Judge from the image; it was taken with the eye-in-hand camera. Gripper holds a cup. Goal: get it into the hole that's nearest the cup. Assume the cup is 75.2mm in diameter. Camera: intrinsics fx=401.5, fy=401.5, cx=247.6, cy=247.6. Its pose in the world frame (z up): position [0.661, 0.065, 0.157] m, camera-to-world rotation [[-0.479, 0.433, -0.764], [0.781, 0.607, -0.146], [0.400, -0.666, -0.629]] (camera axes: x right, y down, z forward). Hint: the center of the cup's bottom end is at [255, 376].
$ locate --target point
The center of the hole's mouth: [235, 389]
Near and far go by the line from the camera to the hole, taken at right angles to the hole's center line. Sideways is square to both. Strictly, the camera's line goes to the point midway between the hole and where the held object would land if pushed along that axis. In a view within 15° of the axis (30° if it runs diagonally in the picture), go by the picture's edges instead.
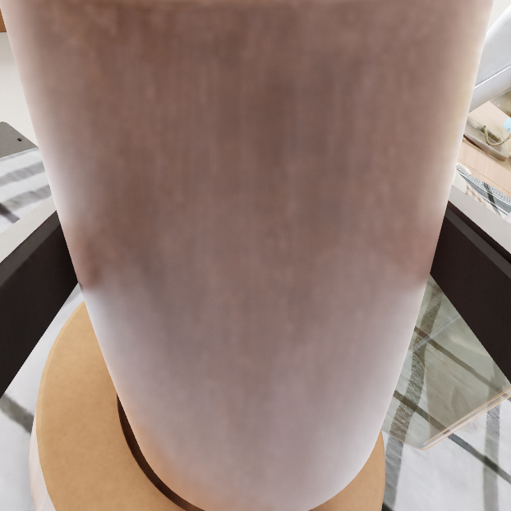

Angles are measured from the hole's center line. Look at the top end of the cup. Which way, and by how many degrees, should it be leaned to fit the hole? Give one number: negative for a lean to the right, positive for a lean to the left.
-20°
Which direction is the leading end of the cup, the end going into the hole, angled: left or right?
right
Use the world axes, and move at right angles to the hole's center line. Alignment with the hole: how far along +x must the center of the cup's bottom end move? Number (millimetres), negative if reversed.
-4.8
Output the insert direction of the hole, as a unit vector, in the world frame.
[0.00, 0.00, -1.00]
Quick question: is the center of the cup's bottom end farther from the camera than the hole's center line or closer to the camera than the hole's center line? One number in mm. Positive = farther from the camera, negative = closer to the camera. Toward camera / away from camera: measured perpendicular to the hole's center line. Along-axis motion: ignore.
-4.6
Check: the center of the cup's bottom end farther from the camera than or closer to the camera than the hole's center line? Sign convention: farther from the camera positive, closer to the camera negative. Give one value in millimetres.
-4.6
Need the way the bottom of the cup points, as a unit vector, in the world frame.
[-0.22, 0.36, -0.91]
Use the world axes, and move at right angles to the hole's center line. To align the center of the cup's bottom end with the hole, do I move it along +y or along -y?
-y
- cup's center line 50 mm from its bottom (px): [252, 261]
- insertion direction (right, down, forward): [-0.40, 0.67, 0.63]
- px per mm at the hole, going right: 3.0
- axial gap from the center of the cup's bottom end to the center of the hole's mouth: 19.1 mm
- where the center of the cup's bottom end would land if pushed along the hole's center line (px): [232, 403]
